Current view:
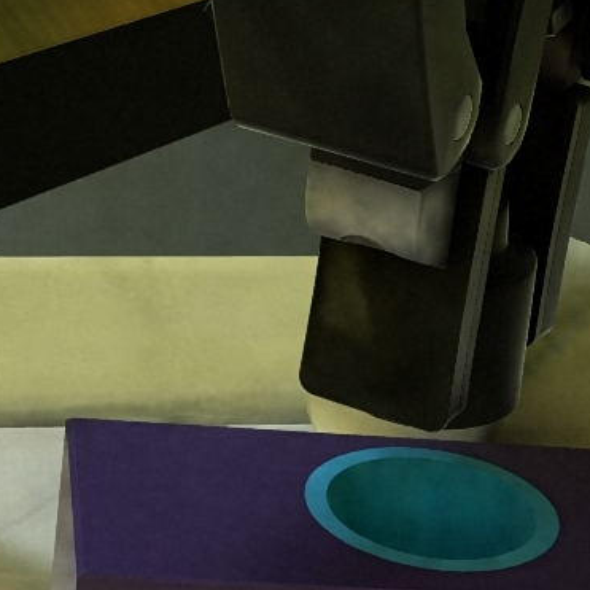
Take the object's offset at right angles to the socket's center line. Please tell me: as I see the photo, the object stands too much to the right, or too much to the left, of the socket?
Too much to the left
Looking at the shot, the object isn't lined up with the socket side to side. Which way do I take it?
Right
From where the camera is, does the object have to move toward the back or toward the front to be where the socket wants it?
front
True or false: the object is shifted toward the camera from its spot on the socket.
False
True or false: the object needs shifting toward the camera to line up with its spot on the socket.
True
